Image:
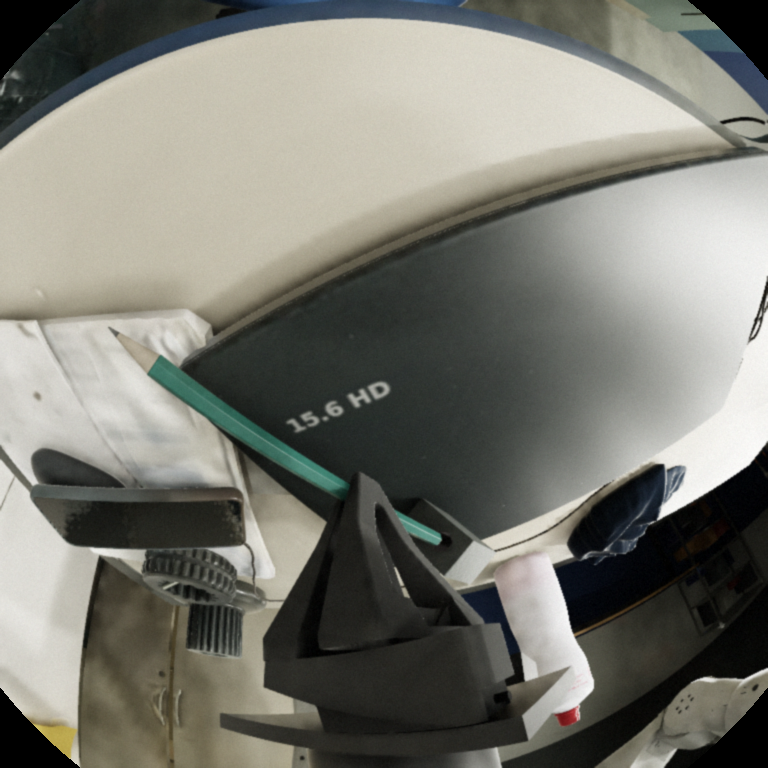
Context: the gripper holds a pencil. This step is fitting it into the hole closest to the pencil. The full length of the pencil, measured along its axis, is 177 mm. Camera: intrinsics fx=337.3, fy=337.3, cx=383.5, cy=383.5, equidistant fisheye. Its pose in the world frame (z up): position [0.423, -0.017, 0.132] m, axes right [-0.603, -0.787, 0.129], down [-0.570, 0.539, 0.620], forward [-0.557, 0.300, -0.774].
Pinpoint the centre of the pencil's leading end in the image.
[436, 539]
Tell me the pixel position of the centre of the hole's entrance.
[442, 541]
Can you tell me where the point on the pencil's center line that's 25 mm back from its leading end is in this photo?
[411, 527]
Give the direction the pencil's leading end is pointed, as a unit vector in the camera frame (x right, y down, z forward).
[0.60, 0.57, 0.56]
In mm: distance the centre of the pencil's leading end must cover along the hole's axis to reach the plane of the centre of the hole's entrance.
9 mm
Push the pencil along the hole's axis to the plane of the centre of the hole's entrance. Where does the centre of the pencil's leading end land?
[444, 543]
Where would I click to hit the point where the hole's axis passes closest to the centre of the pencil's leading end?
[434, 537]
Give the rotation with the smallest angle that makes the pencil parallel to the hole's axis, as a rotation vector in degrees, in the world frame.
[0, 0, 0]
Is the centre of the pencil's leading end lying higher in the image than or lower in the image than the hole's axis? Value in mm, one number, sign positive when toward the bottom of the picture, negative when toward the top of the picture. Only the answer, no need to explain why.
0
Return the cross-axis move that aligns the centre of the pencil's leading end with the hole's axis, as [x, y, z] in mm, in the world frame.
[0.0, 1.1, -1.6]
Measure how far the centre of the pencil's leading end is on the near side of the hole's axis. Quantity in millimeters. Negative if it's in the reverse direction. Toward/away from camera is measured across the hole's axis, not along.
2
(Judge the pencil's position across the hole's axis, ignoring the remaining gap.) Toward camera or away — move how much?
2 mm away from the camera.
